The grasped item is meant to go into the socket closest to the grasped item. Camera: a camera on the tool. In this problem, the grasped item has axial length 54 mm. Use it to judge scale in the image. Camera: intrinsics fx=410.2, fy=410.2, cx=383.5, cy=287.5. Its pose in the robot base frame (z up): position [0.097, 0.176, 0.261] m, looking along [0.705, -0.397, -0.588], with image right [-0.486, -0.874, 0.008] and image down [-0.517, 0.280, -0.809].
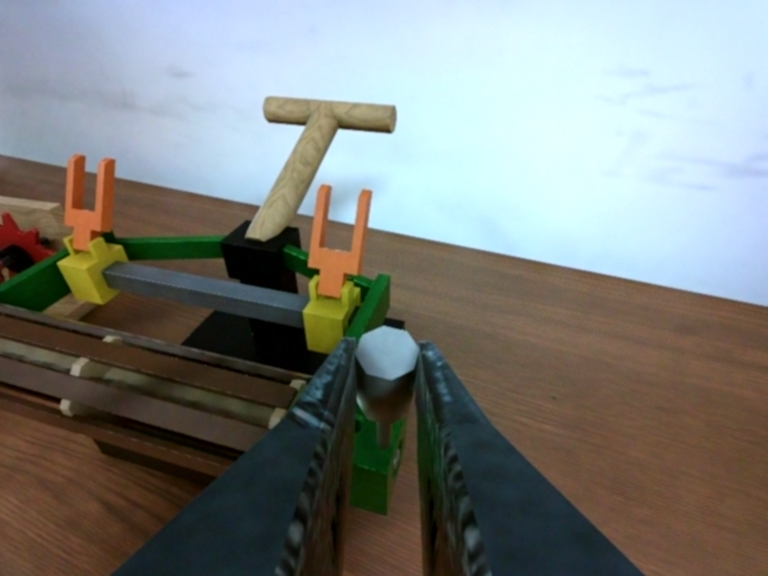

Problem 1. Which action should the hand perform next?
Swing the grasped item's upper end 10 deg away from the camera, pivoting on its leading end. Shift the grasped item 9.7 mm left and 10.6 mm away from the camera. Then guide it straight in.
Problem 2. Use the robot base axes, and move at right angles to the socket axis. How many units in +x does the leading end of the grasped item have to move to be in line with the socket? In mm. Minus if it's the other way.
13.8
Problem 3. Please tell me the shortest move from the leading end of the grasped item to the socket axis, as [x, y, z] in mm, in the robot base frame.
[13.8, 4.1, 0.0]
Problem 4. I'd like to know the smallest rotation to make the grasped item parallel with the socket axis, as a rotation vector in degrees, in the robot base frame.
[5, 9, 0]
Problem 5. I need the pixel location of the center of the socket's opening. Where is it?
(353, 424)
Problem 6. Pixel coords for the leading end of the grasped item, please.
(383, 448)
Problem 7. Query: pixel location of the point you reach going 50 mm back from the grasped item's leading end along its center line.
(386, 361)
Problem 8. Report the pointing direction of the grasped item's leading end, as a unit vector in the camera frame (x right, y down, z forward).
[-0.02, 0.69, 0.72]
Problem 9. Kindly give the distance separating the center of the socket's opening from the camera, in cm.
14.9 cm
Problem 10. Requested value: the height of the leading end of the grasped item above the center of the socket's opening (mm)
1.5 mm
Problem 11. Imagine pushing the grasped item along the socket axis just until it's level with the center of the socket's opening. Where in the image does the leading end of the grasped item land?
(383, 450)
